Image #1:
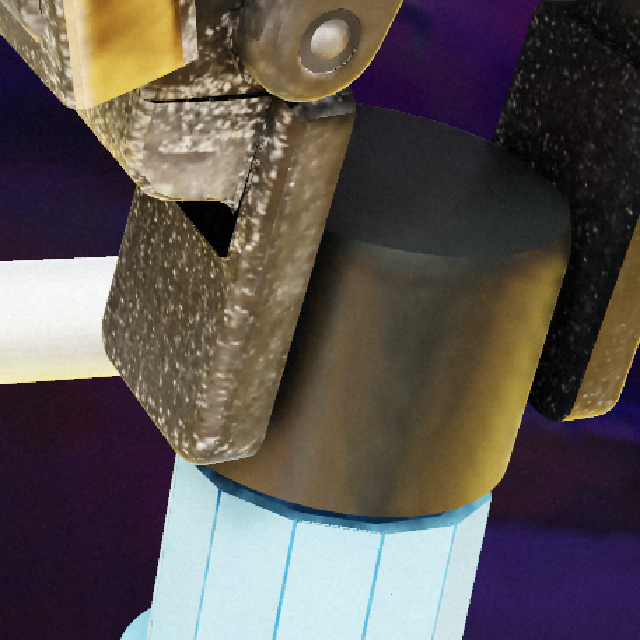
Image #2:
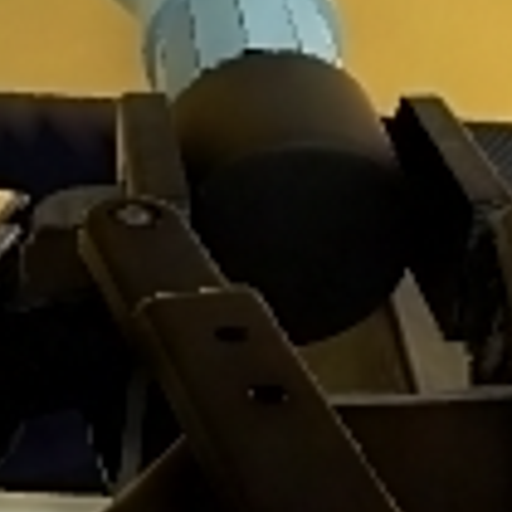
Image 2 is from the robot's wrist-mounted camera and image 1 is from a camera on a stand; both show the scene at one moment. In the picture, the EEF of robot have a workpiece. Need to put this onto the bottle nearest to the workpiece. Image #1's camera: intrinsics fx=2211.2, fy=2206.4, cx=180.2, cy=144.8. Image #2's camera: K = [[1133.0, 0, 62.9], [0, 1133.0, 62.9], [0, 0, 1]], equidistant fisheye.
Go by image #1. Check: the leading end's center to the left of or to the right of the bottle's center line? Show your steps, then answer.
Leading end at (325, 415), bottle at (334, 455)
Gap along the axis ≈ 3.7 mm
Pushed straight on, it lands at (319, 448)
Its miss has a component of 15.8 px left
Scale that way ≈ 10.01 px/mm
Offset = 15.8 / 10.01 = 1.6 mm
So: left
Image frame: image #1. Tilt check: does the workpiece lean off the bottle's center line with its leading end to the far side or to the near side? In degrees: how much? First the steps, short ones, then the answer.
Leading end at (325, 415)
20 mm back along its center line: (367, 236)
If it were straight, that would be at (359, 229)
The difference has a component of 4.5 px to the near side
At about 3.36 px/mm, that's 4.5 / 3.36 = 1.3 mm
Its rear end leans asin(1.3 / 20) = 4° that way, so its leading end points to the far side
So: 4° to the far side
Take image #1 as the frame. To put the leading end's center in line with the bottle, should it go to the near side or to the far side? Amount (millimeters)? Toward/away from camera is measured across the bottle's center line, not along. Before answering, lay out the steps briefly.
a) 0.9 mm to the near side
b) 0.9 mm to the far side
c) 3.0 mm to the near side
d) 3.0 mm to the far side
Image #1: leading end at (325, 415), bottle at (334, 455)
Image #2: leading end at (267, 155), bottle at (261, 133)
Let g be the gap along the axis, d the offset away from image #1's camera, and s the offset to the right in image #1
s ≈ -1.6 mm
In image #1 it looks 3.7 mm out along the axis: 0.91 g + 0.42 d = 3.7
In image #2 it looks 0.2 mm across the axis (right is positive): -0.81 d - 0.58 s = 0.2
Solving: g = 3.7 mm, d = 0.9 mm
So: a
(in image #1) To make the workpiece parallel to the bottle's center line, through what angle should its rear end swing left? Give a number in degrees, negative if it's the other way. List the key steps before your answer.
Leading end at (325, 415)
20 mm back along its center line: (367, 236)
If it were straight, that would be at (359, 229)
The difference has a component of 8.9 px right
At about 10.35 px/mm, that's 8.9 / 10.35 = 0.9 mm
Its rear end leans asin(0.9 / 20) = 3° that way, so its leading end points left
So: 3
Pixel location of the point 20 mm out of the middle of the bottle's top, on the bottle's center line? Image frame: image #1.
(368, 270)
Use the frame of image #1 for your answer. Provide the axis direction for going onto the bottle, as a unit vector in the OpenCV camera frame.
[-0.15, 0.94, 0.30]
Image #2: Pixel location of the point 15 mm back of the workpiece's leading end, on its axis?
(282, 207)
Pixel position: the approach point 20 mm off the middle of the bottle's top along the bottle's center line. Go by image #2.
(278, 210)
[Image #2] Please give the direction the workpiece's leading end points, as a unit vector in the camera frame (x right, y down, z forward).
[0.01, -0.45, 0.89]
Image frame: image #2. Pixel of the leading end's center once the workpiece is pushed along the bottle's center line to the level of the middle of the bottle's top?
(264, 141)
